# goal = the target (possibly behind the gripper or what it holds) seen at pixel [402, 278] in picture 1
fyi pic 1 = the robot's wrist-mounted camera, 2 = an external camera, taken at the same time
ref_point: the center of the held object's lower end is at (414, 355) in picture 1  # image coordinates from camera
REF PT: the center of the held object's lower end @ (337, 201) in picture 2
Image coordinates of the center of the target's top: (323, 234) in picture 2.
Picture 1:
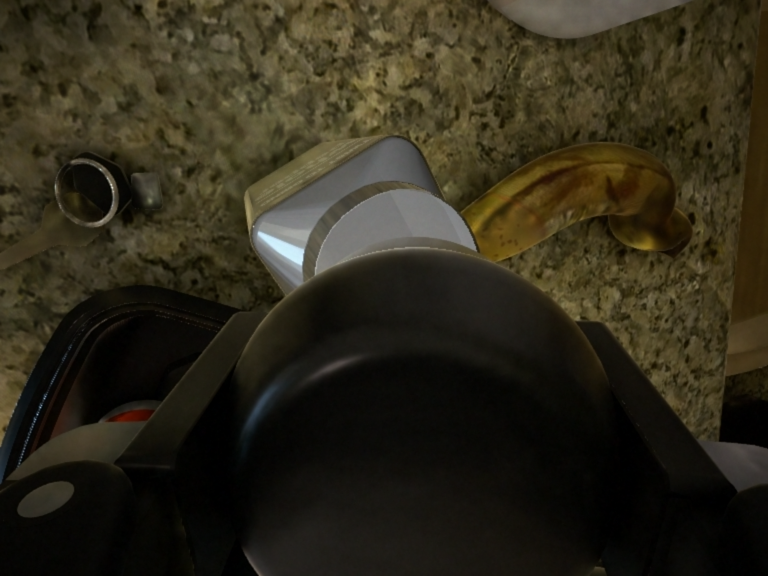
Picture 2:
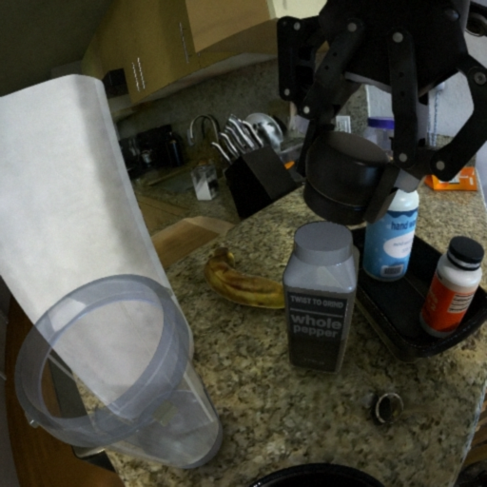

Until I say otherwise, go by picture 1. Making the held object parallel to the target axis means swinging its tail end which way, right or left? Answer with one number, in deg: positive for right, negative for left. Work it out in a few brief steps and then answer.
Leading end at (414, 355)
30 mm back along its center line: (414, 447)
If it were straight, that would be at (490, 441)
The difference has a component of 71.4 px left
At about 6.88 px/mm, that's 71.4 / 6.88 = 10.4 mm
Its tail end leans asin(10.4 / 30) = 20° that way, so its leading end points right
=> 20
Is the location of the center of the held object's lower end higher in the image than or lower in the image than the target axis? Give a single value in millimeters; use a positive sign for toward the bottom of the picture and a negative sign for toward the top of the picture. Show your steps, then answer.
Leading end at (414, 355), target at (402, 278)
Gap along the axis ≈ 22.5 mm
Pushed straight on, it lands at (381, 318)
Its miss has a component of 37.6 px toward the bottom of the picture
Scale that way ≈ 4.0 px/mm
Offset = 37.6 / 4.0 = 9.4 mm
=> 9.4
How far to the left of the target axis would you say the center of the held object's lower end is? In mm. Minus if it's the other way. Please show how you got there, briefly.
Leading end at (414, 355), target at (402, 278)
Gap along the axis ≈ 22.5 mm
Pushed straight on, it lands at (381, 318)
Its miss has a component of 20.5 px left
Scale that way ≈ 4.0 px/mm
Offset = 20.5 / 4.0 = 5.1 mm
=> 5.1
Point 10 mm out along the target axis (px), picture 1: (417, 289)
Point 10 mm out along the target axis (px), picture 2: (323, 221)
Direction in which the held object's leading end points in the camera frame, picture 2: [-0.04, 0.67, 0.74]
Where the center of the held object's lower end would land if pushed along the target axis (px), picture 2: (336, 231)
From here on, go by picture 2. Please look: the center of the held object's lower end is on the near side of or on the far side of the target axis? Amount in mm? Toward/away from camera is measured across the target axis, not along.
Far side, 4.5 mm
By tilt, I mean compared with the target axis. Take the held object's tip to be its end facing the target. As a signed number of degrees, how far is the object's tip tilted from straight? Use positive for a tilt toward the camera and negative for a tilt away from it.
-12°
